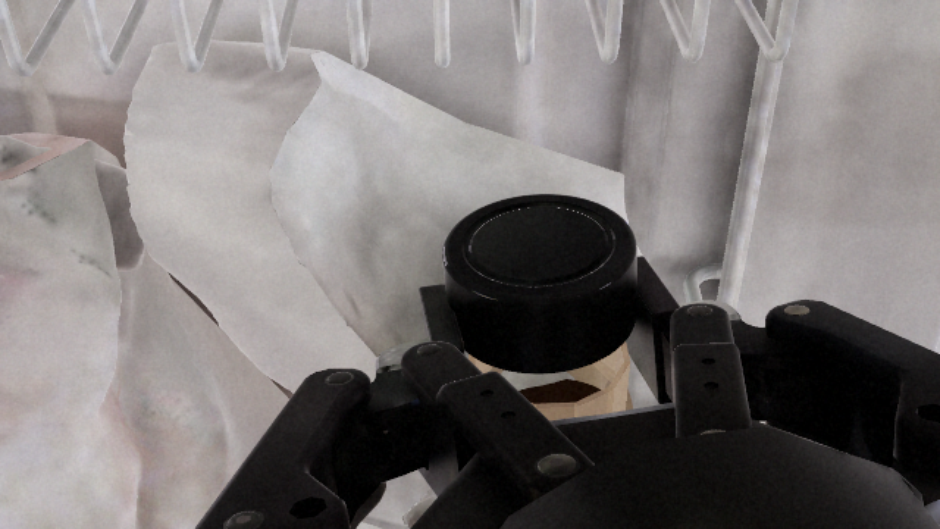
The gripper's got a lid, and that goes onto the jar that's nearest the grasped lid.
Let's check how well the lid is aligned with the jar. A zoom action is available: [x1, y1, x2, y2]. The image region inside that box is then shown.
[390, 170, 680, 460]
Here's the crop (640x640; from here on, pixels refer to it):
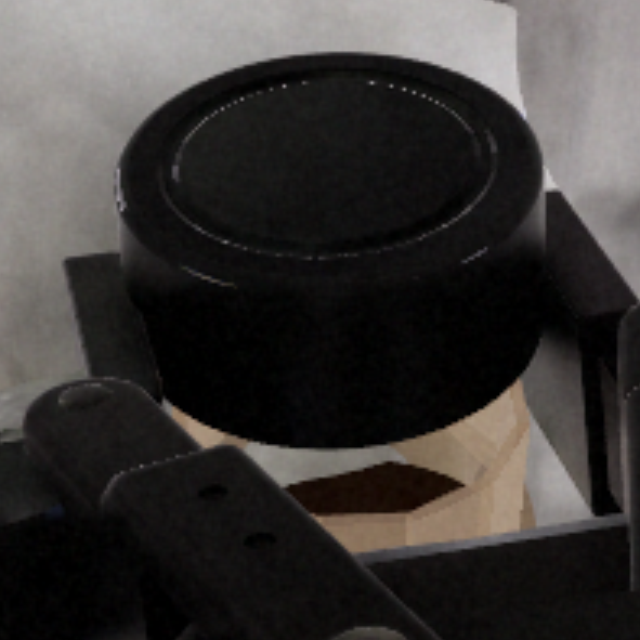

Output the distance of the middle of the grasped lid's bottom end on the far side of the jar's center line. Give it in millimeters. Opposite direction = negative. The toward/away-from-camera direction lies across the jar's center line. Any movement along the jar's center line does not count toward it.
6.8

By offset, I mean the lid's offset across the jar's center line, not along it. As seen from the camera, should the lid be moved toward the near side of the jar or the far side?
near

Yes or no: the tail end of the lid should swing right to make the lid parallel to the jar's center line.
yes

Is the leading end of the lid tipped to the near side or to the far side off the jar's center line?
near side

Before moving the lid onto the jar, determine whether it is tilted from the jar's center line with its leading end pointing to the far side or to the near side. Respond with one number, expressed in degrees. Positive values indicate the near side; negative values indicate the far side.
3
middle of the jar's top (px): (349, 397)
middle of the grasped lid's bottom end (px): (335, 317)
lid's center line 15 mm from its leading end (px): (328, 201)
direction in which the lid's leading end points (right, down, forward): [0.08, 0.82, 0.56]
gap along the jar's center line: 5.2 mm
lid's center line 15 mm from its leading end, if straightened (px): (340, 205)
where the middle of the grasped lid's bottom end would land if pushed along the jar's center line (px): (333, 354)
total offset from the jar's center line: 7.1 mm
